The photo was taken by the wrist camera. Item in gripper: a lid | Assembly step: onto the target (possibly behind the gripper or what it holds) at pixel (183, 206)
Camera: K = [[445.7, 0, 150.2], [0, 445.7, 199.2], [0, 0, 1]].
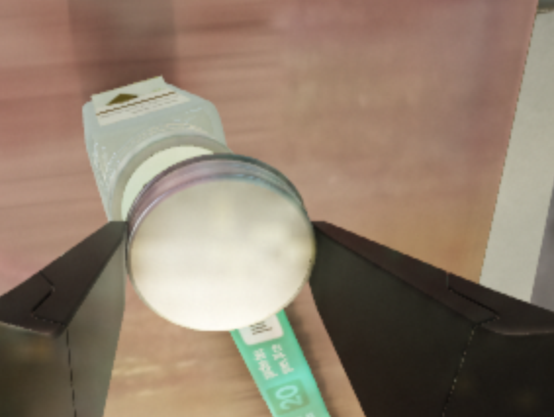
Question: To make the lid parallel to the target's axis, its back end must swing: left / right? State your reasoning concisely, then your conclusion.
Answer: Leading end at [214, 236]
10 mm back along its center line: [219, 260]
If it were straight, that would be at [227, 255]
The difference has a component of 7.7 px left
At about 4.27 px/mm, that's 7.7 / 4.27 = 1.8 mm
Its back end leans asin(1.8 / 10) = 10° that way, so its leading end points right
So: right

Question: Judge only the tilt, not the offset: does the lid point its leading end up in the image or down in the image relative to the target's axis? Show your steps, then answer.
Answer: Leading end at [214, 236]
10 mm back along its center line: [219, 260]
If it were straight, that would be at [227, 255]
The difference has a component of 5.4 px down in the image
At about 3.98 px/mm, that's 5.4 / 3.98 = 1.4 mm
Its back end leans asin(1.4 / 10) = 8° that way, so its leading end points up in the image
So: up

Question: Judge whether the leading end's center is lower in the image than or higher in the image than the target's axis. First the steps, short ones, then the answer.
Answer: Leading end at [214, 236], target at [183, 206]
Gap along the axis ≈ 12.3 mm
Pushed straight on, it lands at [201, 218]
Its miss has a component of 12.9 px down in the image
Scale that way ≈ 3.46 px/mm
Offset = 12.9 / 3.46 = 3.7 mm
So: lower

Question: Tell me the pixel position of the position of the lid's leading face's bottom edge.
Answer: [209, 307]

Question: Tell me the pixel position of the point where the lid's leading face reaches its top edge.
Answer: [221, 151]

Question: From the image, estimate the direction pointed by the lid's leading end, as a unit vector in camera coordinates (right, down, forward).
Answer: [0.02, -0.46, 0.89]
